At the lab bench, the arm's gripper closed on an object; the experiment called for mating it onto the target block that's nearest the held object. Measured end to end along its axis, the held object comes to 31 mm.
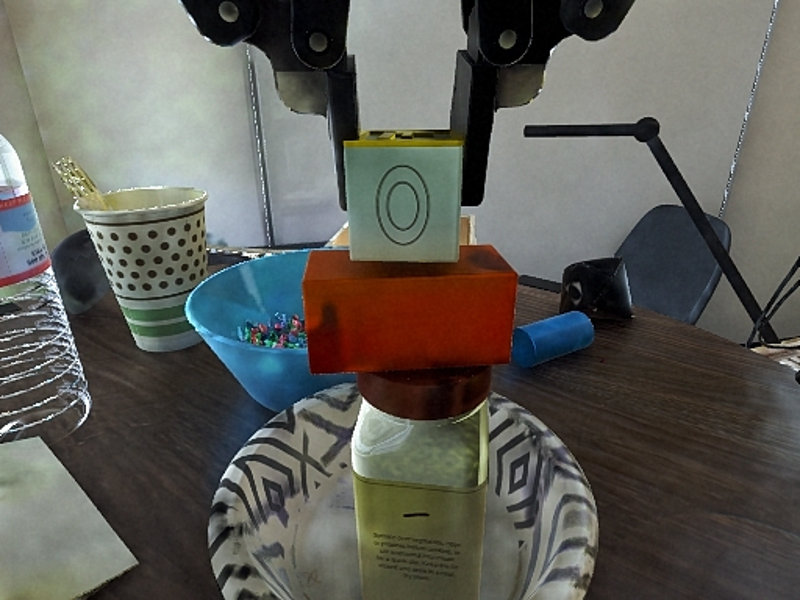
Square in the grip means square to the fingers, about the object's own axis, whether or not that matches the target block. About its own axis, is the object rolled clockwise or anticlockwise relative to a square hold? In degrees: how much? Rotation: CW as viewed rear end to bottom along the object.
clockwise, 10 degrees
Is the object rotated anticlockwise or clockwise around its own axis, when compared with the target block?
clockwise
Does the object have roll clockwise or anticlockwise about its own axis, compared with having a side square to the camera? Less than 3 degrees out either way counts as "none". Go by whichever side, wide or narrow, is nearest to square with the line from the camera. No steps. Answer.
clockwise
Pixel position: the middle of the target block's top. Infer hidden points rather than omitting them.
[406, 260]
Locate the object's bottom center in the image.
[407, 245]
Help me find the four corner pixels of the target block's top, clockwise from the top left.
[308, 249], [492, 243], [520, 273], [300, 281]
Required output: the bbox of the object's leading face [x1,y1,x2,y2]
[348, 231, 458, 263]
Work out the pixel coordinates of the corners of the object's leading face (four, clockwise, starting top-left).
[366, 231], [457, 232], [458, 263], [348, 261]
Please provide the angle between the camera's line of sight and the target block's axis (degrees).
71 degrees
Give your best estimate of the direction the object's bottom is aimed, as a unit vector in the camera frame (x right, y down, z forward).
[0.02, 0.92, 0.40]
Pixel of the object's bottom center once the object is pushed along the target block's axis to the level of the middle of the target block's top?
[407, 260]
